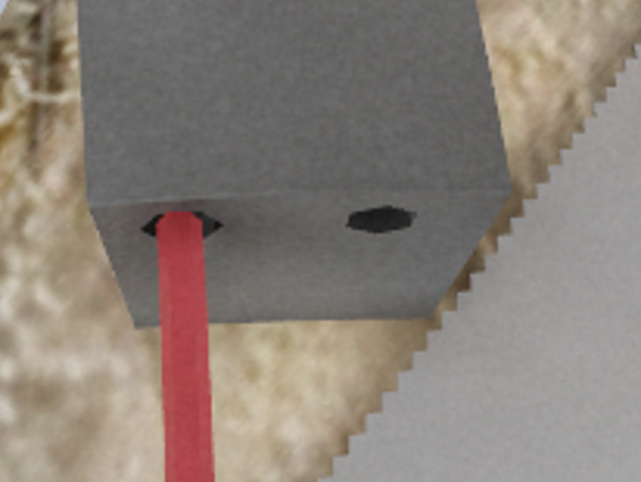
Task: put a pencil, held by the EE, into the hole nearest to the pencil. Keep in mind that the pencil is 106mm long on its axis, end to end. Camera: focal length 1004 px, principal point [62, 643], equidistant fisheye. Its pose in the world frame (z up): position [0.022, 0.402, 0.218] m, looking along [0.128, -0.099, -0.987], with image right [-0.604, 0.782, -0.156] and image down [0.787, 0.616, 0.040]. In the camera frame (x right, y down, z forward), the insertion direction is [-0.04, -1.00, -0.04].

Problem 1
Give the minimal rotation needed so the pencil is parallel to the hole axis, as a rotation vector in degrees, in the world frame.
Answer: [-7, 8, 1]
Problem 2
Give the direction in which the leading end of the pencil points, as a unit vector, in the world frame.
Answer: [-0.76, -0.62, -0.19]
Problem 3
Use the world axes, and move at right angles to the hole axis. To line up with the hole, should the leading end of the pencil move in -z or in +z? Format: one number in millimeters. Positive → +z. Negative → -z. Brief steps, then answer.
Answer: Move right ≈ 0.3 mm, along [-0.64, 0.77, -0.02]
Move away from the camera ≈ 3.3 mm, along [0.01, -0.02, -1.00]
z: 0.3 × -0.02 + 3.3 × -1.0 = -3.3 mm
=> -3.3
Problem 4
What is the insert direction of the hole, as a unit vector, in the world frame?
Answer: [-0.77, -0.64, 0.00]
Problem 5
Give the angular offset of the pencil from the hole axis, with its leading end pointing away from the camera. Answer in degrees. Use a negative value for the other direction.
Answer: 11
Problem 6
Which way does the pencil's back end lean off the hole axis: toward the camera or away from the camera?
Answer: toward
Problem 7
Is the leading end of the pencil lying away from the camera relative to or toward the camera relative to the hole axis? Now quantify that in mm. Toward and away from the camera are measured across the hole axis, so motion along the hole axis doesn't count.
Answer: toward, 3.3 mm
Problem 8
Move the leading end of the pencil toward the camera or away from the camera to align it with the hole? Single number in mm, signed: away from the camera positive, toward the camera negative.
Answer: 3.3
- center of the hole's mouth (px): [181, 227]
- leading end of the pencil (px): [179, 222]
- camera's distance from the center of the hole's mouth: 14.0 cm
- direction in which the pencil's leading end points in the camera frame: [0.00, -0.99, 0.15]
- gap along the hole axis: 0.6 mm
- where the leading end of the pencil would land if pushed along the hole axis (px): [178, 218]
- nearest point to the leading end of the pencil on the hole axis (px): [182, 231]
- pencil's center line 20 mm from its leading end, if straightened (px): [188, 365]
